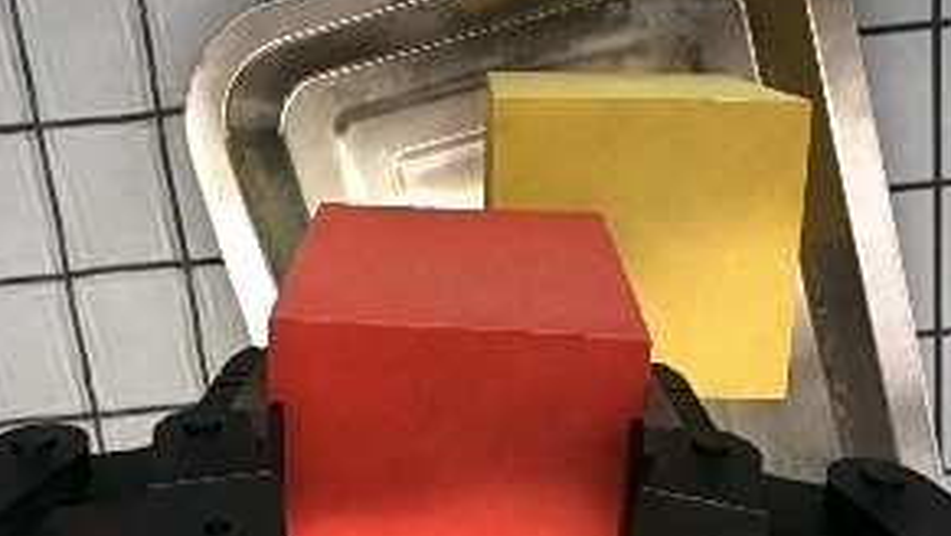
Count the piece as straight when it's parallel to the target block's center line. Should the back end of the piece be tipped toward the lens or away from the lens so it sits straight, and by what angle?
Toward the lens, 6°
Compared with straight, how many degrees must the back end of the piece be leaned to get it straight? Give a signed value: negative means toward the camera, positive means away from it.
-6°
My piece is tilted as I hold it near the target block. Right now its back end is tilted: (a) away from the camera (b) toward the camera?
a
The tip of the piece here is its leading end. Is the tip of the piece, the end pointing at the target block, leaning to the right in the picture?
Yes
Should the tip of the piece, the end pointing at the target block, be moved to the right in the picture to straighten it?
No
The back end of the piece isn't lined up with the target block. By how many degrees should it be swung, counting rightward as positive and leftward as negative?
+2°
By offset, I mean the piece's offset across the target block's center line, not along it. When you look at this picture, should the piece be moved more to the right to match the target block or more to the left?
right
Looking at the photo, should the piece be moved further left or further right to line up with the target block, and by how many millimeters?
Further right, 41 mm
